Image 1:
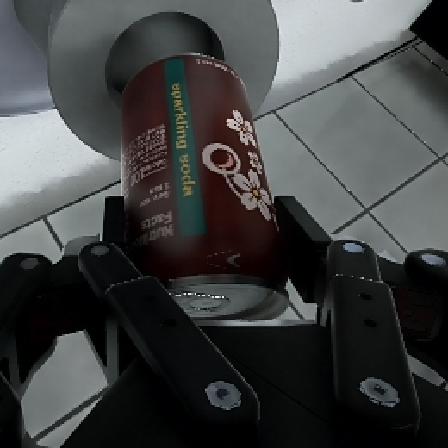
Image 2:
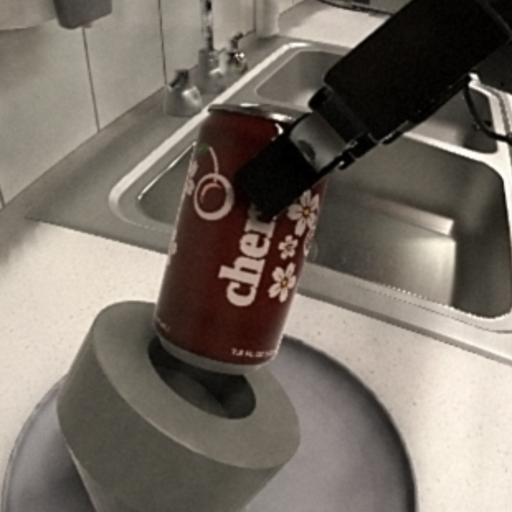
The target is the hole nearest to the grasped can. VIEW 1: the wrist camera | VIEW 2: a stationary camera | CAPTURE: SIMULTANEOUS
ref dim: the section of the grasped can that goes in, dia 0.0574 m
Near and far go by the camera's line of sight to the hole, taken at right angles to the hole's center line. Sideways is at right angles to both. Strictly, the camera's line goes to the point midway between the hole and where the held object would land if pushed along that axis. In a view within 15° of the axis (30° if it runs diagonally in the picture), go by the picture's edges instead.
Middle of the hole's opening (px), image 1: (165, 72)
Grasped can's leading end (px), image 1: (181, 90)
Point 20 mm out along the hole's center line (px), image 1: (173, 91)
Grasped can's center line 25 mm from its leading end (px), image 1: (185, 131)
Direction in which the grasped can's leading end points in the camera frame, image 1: [-0.01, -0.82, 0.58]
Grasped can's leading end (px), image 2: (209, 352)
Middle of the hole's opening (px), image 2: (203, 373)
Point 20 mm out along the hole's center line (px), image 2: (225, 341)
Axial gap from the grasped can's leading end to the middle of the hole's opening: 13.5 mm
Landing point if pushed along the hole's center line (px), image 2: (195, 374)
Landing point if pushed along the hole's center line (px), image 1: (175, 78)

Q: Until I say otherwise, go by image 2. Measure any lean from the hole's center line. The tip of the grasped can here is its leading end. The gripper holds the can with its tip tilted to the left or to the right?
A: The tip is tilted to the right.

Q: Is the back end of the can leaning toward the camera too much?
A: No

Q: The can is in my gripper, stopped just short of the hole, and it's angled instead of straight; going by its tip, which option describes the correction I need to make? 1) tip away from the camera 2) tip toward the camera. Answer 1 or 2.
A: 1

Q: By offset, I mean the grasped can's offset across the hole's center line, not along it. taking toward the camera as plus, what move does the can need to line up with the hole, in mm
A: -5.4 mm

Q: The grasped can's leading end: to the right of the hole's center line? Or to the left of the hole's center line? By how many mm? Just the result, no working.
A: 3.1 mm left

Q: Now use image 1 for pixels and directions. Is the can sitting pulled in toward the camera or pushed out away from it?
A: Pushed out away from the camera, 5.1 mm.

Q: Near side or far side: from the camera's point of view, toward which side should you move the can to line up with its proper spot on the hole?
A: Near side

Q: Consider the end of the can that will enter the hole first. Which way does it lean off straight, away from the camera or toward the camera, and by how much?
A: Toward the camera, 13.4°

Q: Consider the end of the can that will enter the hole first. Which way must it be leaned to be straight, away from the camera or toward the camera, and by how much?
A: Away from the camera, 13.4°
